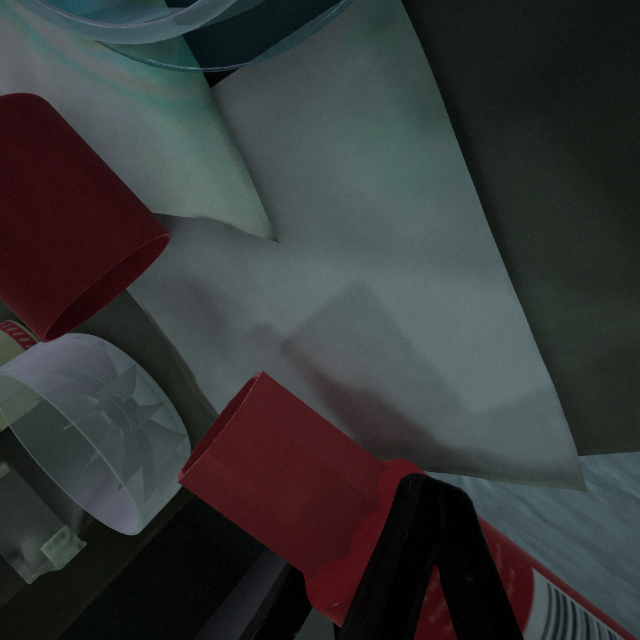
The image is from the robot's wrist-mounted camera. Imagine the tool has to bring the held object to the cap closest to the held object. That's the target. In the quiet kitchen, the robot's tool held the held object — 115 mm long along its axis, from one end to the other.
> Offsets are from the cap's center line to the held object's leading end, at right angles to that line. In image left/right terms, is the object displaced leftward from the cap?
Yes
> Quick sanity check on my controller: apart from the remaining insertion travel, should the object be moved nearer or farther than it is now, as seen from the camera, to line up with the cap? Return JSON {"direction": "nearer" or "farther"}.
{"direction": "farther"}
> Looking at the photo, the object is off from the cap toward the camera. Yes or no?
Yes
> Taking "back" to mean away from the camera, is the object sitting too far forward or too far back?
too far forward
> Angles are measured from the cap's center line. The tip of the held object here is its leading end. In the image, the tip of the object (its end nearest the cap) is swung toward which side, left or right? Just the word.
left
